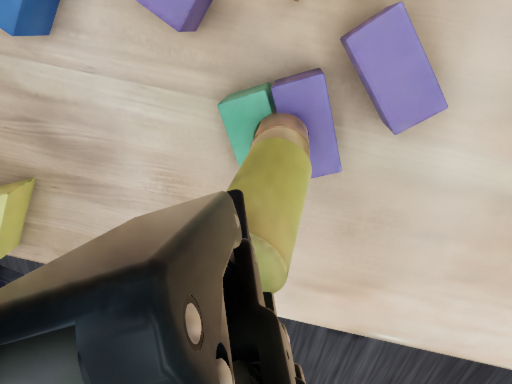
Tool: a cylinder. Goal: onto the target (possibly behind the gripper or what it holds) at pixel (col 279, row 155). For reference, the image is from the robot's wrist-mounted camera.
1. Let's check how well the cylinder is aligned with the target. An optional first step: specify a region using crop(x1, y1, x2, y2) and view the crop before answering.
crop(200, 70, 390, 260)
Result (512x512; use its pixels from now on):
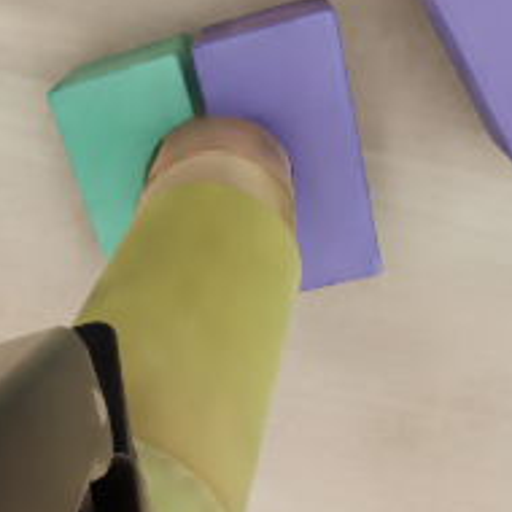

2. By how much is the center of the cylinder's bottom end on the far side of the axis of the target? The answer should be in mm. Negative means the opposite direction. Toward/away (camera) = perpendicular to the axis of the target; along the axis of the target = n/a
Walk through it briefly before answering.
Leading end at [211, 262], target at [213, 230]
Gap along the axis ≈ 24.7 mm
Pushed straight on, it lands at [217, 222]
Its miss has a component of 8.2 px toward the camera
Scale that way ≈ 3.94 px/mm
Offset = 8.2 / 3.94 = 2.1 mm
Answer: -2.1

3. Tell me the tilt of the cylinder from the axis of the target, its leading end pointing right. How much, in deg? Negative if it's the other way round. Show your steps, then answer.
Leading end at [211, 262]
50 mm back along its center line: [149, 416]
If it were straight, that would be at [194, 379]
The difference has a component of 39.9 px left
At about 6.04 px/mm, that's 39.9 / 6.04 = 6.6 mm
Its tail end leans asin(6.6 / 50) = 8° that way, so its leading end points right
Answer: 8

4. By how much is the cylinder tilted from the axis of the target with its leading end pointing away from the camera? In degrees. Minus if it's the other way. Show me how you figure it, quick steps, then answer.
Leading end at [211, 262]
50 mm back along its center line: [149, 416]
If it were straight, that would be at [194, 379]
The difference has a component of 48.1 px away from the camera
At about 5.14 px/mm, that's 48.1 / 5.14 = 9.4 mm
Its tail end leans asin(9.4 / 50) = 11° that way, so its leading end points toward the camera
Answer: -11

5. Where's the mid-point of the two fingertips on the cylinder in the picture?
[84, 432]

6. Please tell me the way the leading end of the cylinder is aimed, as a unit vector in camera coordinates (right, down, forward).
[0.27, -0.58, 0.77]

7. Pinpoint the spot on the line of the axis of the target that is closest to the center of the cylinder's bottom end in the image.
[206, 270]
